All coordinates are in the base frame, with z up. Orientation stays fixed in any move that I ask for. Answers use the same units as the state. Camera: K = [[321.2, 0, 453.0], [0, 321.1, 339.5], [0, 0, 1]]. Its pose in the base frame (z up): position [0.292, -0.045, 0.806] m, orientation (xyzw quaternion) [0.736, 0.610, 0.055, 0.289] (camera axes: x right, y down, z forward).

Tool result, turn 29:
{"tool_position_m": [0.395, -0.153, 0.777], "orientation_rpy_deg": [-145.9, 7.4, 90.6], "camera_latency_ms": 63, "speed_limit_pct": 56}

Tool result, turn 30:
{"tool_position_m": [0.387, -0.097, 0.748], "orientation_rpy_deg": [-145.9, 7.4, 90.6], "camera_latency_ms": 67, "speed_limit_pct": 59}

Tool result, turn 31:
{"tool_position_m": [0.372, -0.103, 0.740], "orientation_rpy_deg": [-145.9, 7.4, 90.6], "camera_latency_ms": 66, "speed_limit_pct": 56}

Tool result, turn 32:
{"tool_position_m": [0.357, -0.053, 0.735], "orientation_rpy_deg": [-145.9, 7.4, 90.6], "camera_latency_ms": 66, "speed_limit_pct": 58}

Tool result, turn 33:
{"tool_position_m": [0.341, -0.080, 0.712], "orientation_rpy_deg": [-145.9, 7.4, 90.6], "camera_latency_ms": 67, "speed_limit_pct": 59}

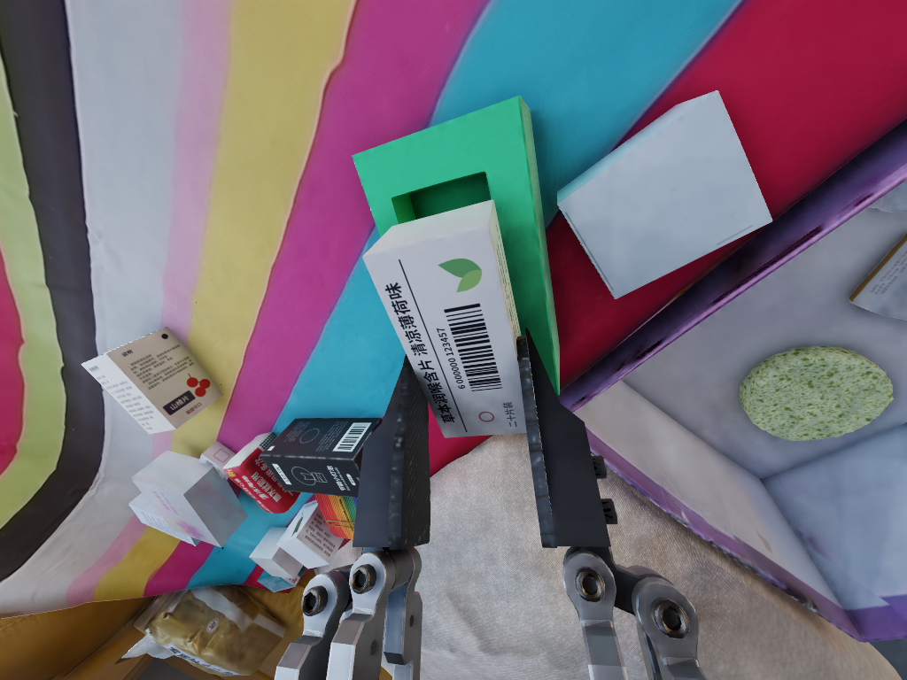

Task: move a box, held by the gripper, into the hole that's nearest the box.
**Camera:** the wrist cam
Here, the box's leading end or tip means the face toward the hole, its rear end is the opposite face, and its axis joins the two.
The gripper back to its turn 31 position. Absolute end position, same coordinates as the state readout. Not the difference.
[0.372, -0.103, 0.740]
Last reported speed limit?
59%
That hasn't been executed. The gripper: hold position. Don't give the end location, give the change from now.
[0.000, 0.000, 0.000]
